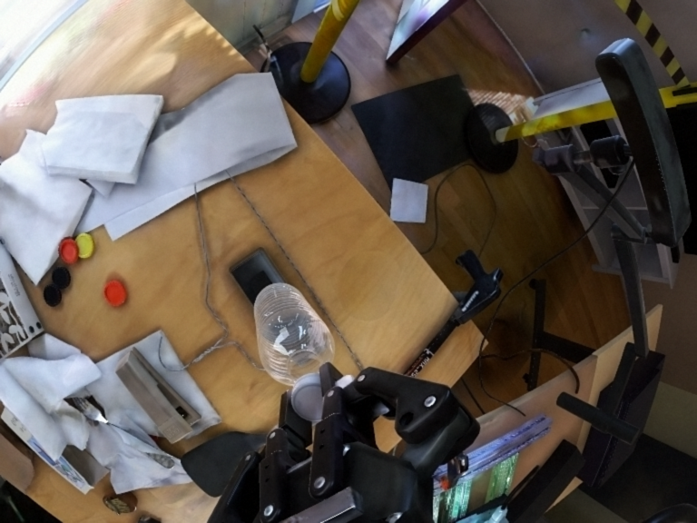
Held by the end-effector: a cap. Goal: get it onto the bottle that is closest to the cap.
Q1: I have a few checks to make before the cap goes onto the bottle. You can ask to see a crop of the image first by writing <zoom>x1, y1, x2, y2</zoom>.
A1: <zoom>270, 320, 370, 420</zoom>
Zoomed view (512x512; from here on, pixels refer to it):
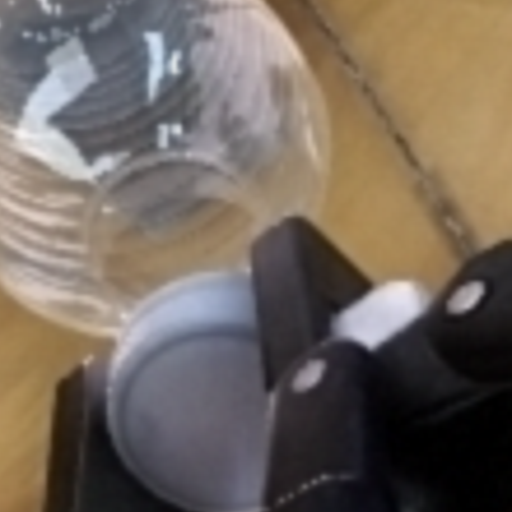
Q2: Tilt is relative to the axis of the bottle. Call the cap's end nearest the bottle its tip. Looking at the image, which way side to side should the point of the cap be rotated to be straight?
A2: Left
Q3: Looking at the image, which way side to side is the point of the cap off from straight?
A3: Right
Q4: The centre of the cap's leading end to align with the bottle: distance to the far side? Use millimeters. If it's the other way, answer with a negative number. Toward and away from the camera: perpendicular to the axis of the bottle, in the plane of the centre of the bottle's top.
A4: -2
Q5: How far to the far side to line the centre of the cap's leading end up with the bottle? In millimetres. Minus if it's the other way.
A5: -2
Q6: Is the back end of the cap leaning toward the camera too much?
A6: Yes
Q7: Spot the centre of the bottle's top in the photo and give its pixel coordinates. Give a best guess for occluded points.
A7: (178, 245)
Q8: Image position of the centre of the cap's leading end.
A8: (230, 376)
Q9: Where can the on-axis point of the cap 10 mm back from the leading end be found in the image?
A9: (225, 413)
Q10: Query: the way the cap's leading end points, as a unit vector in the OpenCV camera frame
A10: [-0.04, -0.05, 1.00]
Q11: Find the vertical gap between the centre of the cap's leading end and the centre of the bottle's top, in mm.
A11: 34 mm
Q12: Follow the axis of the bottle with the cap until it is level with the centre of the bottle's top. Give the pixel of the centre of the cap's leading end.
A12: (177, 259)
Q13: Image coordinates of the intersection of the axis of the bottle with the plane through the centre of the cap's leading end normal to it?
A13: (231, 360)
